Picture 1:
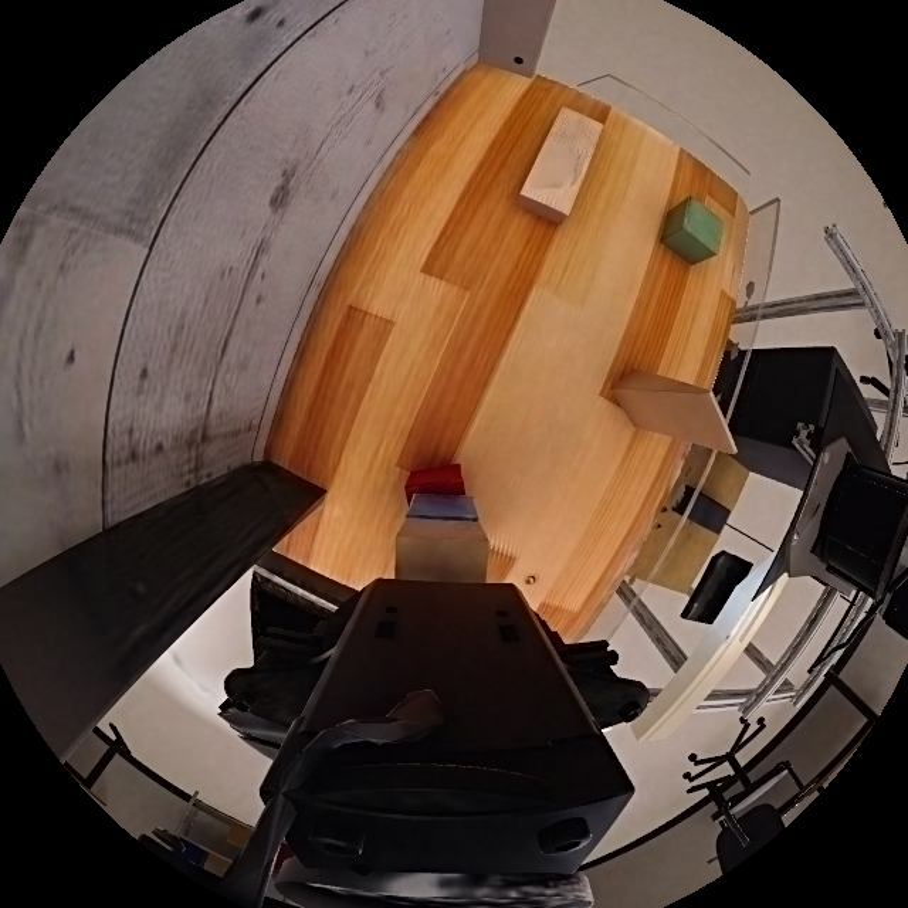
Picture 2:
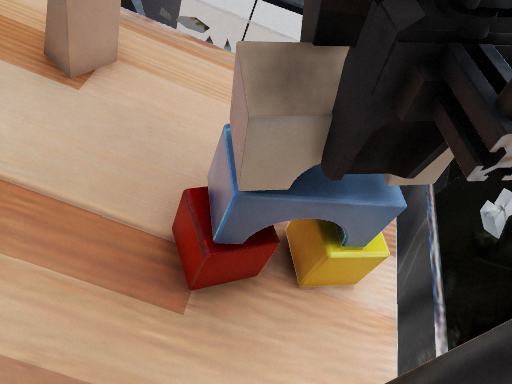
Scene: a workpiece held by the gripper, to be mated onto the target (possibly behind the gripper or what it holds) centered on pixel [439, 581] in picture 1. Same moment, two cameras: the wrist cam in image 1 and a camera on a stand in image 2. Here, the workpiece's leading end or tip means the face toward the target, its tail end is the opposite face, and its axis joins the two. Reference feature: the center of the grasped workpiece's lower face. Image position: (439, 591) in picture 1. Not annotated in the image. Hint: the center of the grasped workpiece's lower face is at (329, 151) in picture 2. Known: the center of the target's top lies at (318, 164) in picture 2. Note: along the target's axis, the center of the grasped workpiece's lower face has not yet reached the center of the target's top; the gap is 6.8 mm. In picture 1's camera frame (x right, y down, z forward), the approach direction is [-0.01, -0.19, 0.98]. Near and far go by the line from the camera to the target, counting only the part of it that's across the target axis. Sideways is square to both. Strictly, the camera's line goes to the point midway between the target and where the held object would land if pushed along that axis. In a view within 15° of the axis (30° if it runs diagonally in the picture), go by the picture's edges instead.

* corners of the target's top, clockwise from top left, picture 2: (225, 121), (383, 141), (410, 206), (234, 194)
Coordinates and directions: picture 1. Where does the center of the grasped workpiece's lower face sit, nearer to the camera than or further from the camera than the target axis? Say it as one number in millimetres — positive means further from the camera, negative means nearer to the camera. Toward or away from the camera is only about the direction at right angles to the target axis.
0.6
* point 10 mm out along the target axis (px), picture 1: (439, 594)
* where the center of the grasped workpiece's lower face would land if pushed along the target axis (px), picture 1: (439, 582)
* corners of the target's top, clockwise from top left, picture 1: (406, 514), (479, 518), (468, 635), (407, 632)
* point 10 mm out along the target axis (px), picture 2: (332, 144)
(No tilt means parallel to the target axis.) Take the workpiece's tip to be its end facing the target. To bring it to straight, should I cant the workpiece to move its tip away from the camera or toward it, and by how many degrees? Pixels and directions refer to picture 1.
Tip toward the camera, 11°
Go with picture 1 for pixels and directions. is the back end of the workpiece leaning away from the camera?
no
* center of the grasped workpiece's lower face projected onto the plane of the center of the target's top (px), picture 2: (320, 164)
